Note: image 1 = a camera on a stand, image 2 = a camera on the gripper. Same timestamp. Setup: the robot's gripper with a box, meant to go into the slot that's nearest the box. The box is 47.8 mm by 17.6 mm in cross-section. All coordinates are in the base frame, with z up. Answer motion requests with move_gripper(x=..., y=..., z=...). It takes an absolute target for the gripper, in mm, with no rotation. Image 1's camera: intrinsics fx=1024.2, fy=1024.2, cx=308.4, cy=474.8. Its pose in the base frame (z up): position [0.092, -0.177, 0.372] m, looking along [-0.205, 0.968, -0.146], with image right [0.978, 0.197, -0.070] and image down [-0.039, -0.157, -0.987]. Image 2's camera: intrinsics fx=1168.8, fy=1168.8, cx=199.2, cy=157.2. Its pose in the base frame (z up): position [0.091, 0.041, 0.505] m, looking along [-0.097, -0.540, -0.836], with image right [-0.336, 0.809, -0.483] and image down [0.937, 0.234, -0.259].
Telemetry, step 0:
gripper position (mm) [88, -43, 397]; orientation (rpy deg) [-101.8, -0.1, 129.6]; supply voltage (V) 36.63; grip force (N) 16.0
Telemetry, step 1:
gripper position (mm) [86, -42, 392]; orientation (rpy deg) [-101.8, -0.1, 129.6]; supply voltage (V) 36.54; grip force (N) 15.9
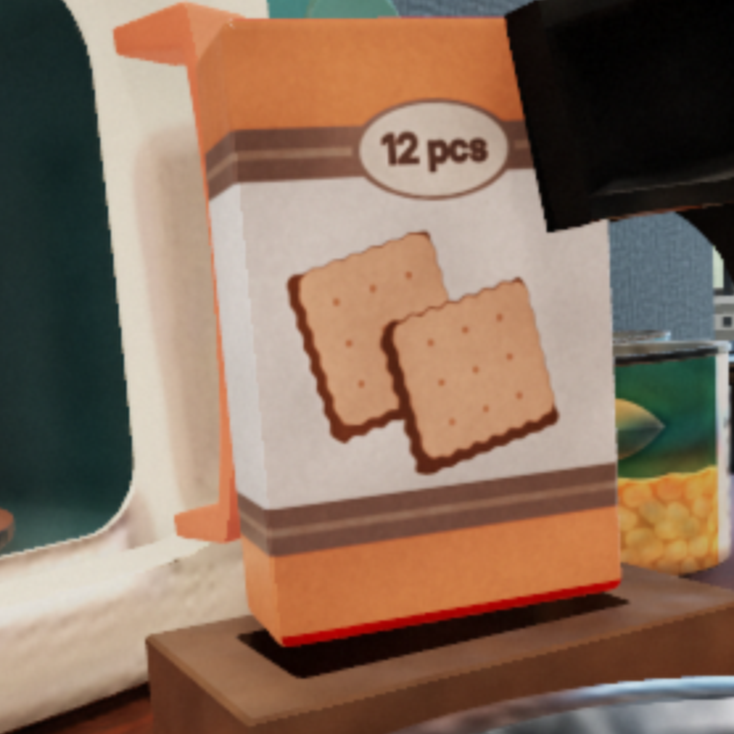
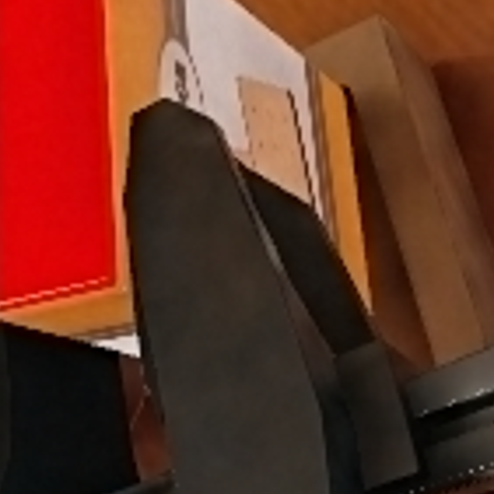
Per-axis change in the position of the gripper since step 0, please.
[-2, 1, -5]
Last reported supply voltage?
36.54 V
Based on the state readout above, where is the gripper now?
[86, -42, 392]
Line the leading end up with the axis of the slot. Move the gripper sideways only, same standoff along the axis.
move_gripper(x=86, y=-40, z=392)
